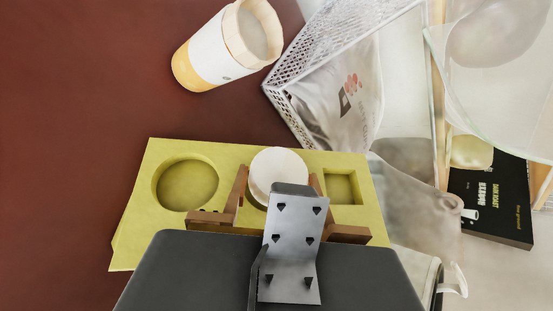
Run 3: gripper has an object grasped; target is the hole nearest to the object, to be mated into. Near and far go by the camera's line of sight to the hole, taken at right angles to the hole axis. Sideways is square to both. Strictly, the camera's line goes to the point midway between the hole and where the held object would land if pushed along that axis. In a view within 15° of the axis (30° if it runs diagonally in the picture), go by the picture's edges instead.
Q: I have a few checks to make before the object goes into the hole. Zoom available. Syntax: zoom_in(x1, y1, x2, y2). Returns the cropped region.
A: zoom_in(210, 120, 340, 250)
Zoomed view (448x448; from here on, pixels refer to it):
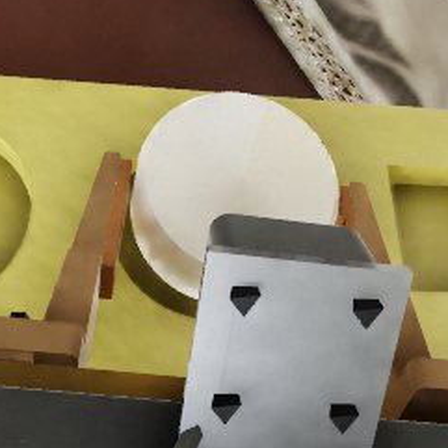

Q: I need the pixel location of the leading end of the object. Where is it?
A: (225, 210)

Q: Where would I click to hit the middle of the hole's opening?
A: (209, 218)

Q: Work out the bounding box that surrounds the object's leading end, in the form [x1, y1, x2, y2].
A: [130, 127, 315, 304]

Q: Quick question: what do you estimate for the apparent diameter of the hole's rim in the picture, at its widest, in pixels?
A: 199

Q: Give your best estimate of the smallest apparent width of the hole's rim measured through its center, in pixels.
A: 185

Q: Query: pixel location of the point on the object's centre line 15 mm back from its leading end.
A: (236, 189)

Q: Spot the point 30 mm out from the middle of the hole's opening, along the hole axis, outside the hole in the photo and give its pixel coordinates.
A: (232, 177)

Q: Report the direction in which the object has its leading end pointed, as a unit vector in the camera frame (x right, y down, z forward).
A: [-0.19, 0.46, 0.87]

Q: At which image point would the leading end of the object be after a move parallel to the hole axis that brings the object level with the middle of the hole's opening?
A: (218, 220)

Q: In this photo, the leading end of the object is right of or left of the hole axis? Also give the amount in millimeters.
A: 2.6 mm right

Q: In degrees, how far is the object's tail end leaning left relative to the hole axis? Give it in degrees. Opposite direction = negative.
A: 0.8

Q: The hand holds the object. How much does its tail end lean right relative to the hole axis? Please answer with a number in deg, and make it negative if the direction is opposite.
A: -0.8
